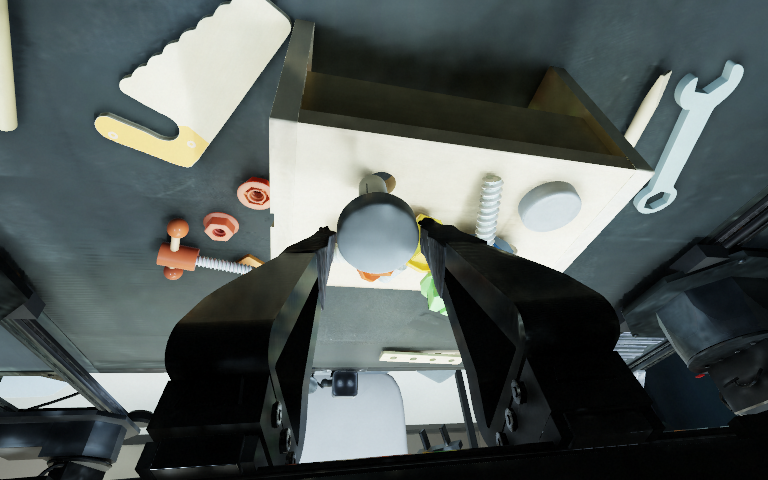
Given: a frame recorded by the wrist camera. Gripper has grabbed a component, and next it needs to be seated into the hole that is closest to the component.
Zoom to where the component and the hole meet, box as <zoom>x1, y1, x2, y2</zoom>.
<zoom>290, 120, 450, 280</zoom>
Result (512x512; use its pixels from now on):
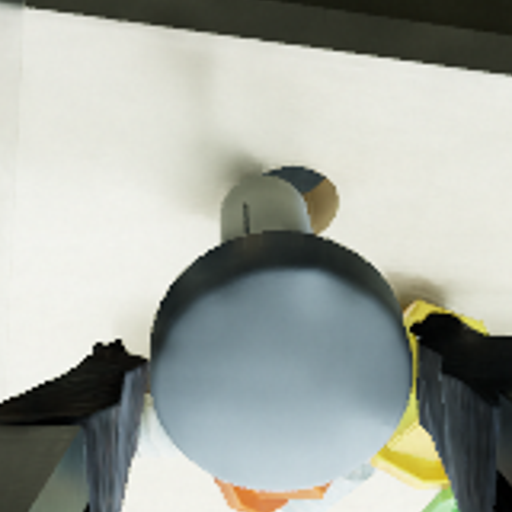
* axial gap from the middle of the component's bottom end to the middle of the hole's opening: 4.1 mm
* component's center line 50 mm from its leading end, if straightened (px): [286, 463]
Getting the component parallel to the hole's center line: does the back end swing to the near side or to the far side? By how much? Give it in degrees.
far side, 19°
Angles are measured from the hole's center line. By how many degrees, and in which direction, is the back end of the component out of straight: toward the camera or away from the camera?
19°, toward the camera
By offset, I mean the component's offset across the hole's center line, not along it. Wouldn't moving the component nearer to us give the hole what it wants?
No
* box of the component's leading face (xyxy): [219, 174, 307, 256]
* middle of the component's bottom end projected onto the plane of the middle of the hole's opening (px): [261, 199]
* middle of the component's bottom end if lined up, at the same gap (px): [292, 222]
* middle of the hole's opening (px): [290, 205]
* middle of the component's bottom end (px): [263, 216]
